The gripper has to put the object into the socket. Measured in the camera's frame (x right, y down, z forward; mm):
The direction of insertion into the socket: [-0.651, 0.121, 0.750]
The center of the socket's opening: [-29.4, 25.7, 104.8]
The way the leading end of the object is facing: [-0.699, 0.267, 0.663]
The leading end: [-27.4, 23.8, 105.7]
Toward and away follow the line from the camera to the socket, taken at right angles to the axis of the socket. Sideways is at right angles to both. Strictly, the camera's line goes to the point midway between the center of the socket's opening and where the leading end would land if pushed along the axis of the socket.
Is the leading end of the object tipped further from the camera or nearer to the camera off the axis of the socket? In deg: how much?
3° nearer

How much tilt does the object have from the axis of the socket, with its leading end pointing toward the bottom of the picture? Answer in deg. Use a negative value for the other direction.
10

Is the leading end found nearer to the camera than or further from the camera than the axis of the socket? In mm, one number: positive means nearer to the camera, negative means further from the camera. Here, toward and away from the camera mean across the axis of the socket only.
-2

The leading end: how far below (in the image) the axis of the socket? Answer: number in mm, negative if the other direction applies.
-2
